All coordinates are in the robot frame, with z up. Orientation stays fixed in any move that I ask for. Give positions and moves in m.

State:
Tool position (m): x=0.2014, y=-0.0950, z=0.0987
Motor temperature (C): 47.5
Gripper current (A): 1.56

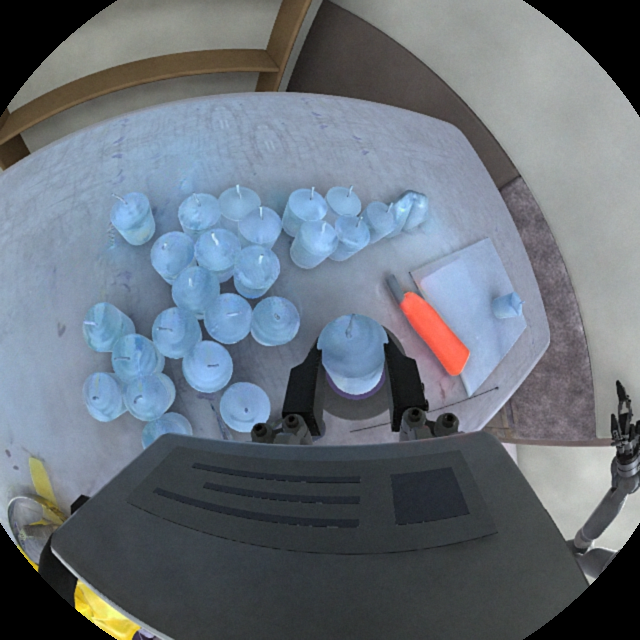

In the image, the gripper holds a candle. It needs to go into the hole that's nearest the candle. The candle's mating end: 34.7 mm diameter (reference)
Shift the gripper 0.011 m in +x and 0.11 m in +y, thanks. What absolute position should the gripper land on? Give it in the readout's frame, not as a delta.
x=0.2124, y=0.0150, z=0.0987
